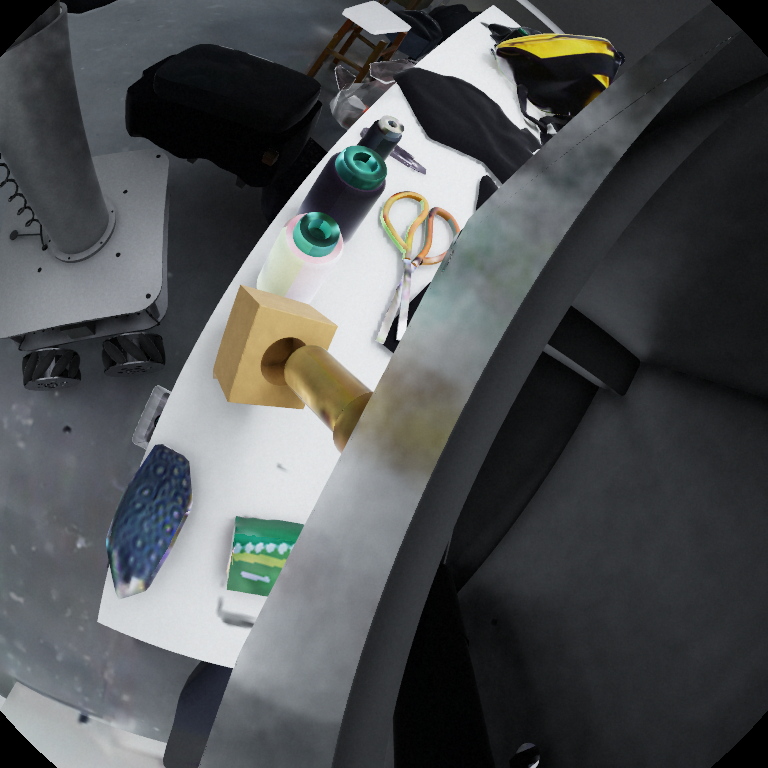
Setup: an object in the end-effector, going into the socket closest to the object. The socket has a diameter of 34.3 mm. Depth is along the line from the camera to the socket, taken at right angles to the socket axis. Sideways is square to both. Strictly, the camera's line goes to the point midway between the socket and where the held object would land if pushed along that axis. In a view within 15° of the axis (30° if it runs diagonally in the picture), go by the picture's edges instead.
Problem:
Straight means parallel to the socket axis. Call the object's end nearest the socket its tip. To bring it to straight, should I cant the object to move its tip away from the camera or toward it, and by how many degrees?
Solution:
Tip toward the camera, 5°

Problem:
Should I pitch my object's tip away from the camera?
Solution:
No.

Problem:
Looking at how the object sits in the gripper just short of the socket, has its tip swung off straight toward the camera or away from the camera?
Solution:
Its tip has swung 5° away from the camera.

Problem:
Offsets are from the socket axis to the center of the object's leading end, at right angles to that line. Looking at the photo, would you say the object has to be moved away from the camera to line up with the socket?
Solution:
No

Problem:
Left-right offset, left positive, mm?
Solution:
-7.7 mm
